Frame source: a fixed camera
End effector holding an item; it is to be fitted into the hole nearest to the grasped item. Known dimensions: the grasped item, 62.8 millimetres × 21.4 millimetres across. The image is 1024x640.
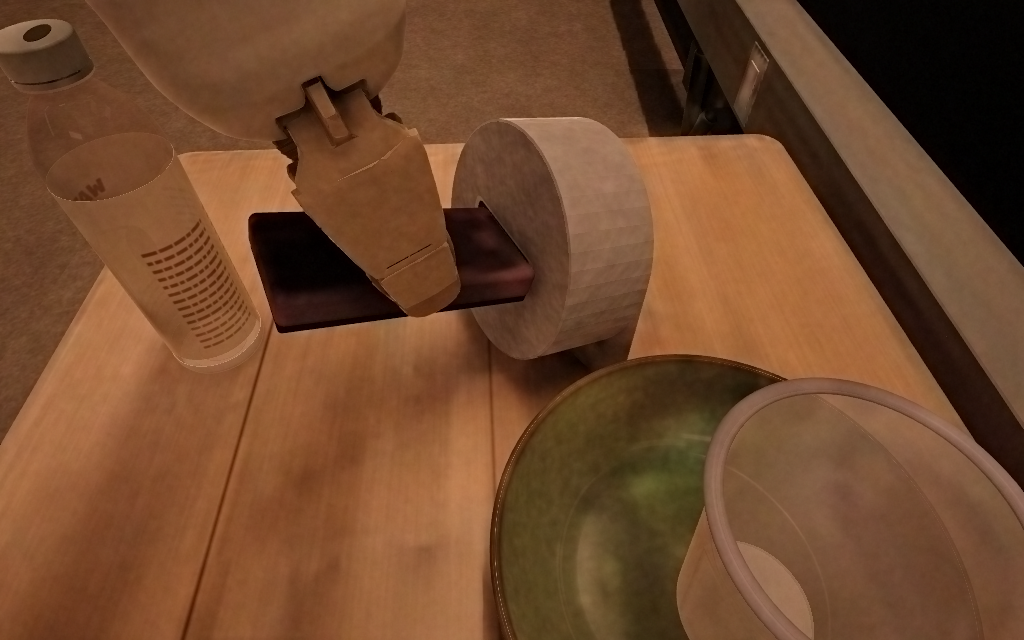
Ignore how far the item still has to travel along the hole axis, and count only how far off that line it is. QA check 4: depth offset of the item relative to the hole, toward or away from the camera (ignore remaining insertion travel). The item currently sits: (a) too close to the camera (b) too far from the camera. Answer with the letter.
a
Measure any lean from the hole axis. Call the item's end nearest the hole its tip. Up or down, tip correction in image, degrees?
Up 4°
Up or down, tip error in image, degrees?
Down 4°
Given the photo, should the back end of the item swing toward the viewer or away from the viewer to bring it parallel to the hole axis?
Away
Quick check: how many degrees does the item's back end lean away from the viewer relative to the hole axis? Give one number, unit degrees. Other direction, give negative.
-3
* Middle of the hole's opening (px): [500, 244]
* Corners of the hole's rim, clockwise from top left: [479, 197], [530, 264], [521, 294], [473, 227]
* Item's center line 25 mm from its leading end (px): [467, 255]
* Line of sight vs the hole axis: 62 deg
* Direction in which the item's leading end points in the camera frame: [0.84, -0.13, 0.53]
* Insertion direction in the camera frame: [0.86, -0.19, 0.47]
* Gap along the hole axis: 1.7 mm
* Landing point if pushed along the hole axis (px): [508, 252]
